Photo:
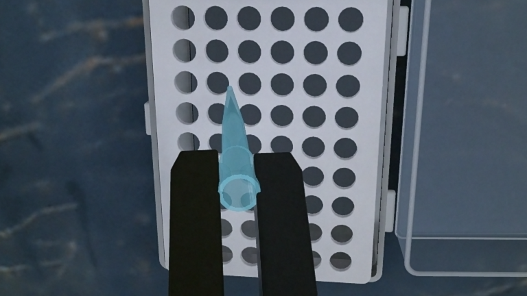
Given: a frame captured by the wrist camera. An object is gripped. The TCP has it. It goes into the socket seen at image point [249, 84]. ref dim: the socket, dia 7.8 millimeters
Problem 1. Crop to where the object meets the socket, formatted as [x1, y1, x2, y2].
[190, 40, 290, 140]
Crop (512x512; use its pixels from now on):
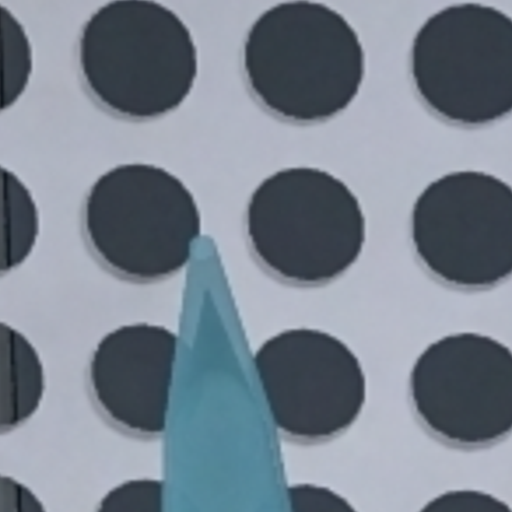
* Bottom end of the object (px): [203, 246]
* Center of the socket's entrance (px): [303, 228]
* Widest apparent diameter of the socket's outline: 122 px
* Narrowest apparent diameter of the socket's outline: 117 px
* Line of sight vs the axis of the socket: 15°
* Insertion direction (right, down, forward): [0.12, -0.32, 0.94]
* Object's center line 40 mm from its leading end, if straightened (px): [64, 427]
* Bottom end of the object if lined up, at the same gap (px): [294, 242]

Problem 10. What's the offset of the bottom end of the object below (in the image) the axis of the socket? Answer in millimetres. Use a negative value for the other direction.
0.5

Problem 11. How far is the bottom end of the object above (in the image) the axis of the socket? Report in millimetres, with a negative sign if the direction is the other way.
-0.5

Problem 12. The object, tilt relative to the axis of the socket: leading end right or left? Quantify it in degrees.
Left, 12°

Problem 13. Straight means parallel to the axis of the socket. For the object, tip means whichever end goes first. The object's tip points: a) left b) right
a

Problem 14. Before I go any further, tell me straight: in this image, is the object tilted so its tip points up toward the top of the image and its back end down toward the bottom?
Yes

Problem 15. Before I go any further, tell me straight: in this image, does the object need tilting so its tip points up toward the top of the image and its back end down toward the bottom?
No
